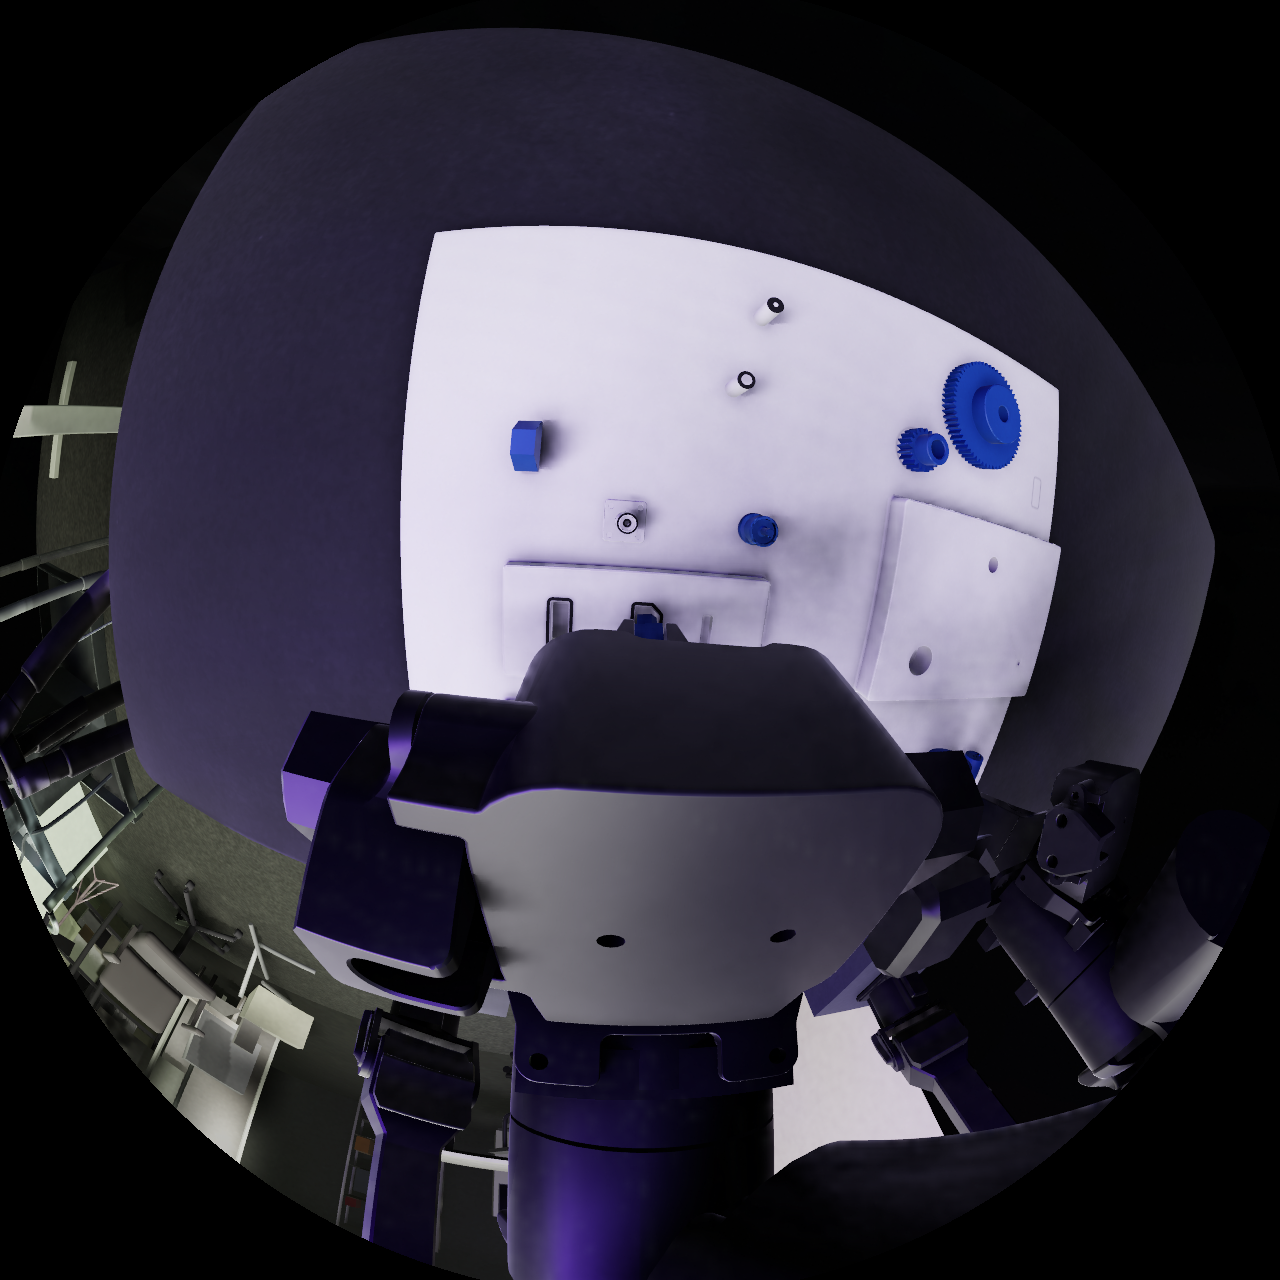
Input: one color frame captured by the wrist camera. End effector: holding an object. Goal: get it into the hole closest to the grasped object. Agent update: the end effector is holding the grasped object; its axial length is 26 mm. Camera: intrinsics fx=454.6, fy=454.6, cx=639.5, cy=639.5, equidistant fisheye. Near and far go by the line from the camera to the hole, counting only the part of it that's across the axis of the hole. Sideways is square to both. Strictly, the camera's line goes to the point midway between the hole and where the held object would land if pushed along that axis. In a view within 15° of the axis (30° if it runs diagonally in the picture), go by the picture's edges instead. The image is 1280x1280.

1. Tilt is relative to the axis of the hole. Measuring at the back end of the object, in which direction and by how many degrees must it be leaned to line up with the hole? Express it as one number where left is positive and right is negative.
-11°

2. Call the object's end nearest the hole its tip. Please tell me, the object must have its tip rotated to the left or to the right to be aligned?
To the left.

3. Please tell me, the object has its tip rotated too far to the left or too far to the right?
Too far to the right.

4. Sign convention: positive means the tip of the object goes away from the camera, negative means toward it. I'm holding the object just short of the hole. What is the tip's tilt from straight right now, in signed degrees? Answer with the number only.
-15

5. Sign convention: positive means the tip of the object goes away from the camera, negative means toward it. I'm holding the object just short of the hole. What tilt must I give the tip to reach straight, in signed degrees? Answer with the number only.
15
